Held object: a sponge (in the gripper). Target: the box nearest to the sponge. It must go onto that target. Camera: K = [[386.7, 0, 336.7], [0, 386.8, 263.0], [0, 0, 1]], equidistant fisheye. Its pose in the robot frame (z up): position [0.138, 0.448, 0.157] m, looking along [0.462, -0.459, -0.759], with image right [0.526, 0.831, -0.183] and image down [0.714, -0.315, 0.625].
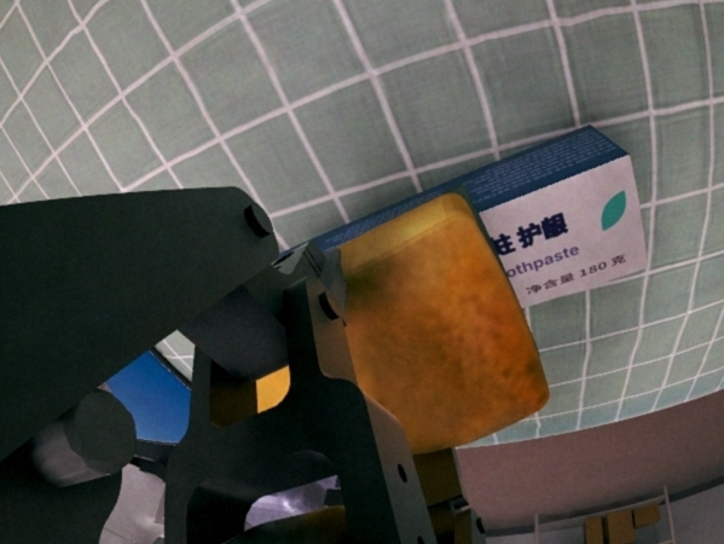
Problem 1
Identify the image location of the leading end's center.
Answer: (374, 331)

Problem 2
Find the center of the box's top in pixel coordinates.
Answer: (382, 305)

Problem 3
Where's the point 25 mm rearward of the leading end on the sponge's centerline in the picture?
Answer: (359, 378)

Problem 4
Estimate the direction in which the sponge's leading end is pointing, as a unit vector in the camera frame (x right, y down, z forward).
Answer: [0.25, -0.41, 0.88]

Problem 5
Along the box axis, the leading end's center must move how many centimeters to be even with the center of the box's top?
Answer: 2.7 cm

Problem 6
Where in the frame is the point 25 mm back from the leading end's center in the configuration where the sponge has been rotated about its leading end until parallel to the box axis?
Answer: (364, 392)

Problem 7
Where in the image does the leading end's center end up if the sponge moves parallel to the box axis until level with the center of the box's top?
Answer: (382, 280)

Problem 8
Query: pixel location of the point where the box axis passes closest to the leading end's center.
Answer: (375, 356)

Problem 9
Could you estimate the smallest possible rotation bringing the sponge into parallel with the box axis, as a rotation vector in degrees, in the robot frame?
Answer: [4, 14, 0]

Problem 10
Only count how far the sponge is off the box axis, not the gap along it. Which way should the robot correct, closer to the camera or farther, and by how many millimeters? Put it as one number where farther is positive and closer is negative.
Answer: +14 mm

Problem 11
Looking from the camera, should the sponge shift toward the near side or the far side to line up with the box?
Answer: Far side

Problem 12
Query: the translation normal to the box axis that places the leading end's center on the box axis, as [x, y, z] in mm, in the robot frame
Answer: [12.8, -6.6, 0.0]

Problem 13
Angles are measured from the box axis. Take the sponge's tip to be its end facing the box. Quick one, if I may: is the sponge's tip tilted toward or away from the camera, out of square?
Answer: Away

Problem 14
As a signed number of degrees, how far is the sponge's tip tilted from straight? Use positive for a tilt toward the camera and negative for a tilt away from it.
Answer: -14°

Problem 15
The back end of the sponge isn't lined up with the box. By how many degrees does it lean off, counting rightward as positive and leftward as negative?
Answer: -5°

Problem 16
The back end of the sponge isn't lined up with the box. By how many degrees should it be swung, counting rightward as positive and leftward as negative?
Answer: +5°

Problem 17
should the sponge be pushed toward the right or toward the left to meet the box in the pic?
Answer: toward the right

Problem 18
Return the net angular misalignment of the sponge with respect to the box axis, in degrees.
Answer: 15 degrees
